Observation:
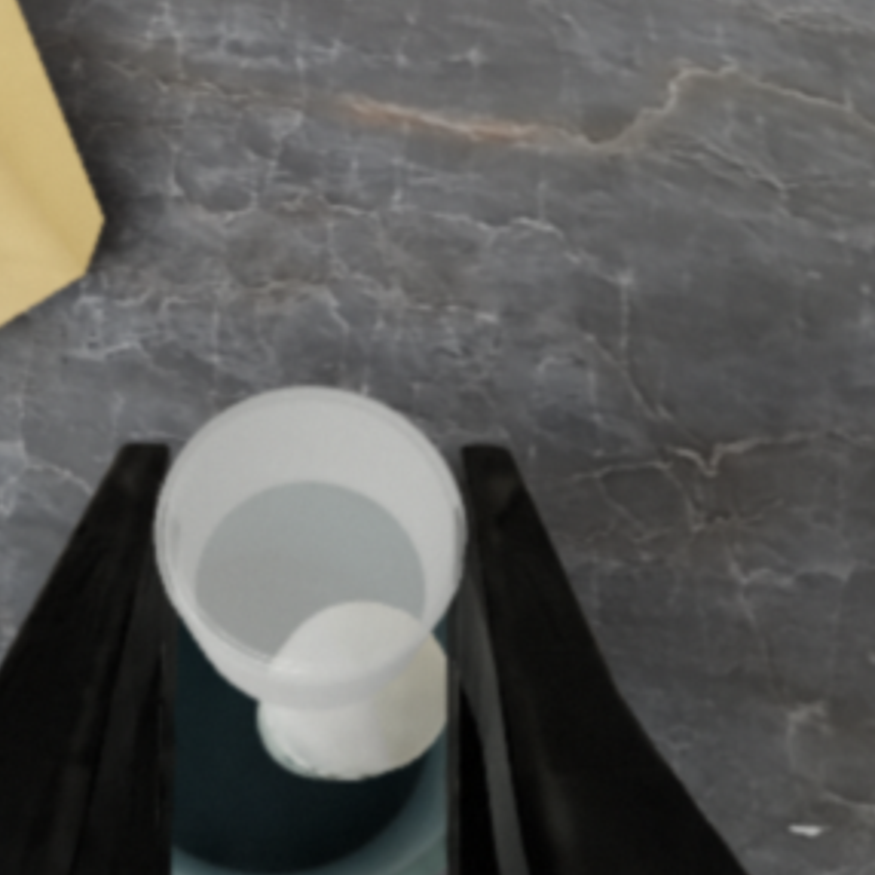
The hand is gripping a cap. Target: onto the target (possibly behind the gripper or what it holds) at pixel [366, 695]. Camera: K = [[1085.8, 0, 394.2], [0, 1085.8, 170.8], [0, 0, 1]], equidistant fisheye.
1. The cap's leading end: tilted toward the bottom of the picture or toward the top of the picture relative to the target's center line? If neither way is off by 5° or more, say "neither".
neither
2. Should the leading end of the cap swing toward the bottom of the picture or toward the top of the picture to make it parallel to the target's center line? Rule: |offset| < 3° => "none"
none
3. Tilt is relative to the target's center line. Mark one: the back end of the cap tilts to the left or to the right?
left
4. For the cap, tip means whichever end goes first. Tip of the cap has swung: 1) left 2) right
2
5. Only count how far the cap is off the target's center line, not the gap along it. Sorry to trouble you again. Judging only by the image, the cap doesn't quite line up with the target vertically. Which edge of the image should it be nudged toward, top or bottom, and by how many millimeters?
Bottom, 9 mm
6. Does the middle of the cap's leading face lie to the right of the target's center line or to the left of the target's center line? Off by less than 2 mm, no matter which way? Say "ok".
Left
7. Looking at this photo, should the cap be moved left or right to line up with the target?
It should be moved right.
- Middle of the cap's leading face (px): (310, 590)
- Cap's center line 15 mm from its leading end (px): (310, 560)
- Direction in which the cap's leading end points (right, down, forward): [-0.07, 0.54, 0.84]
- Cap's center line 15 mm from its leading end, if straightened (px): (321, 561)
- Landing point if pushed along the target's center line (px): (296, 627)
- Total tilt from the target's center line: 4°
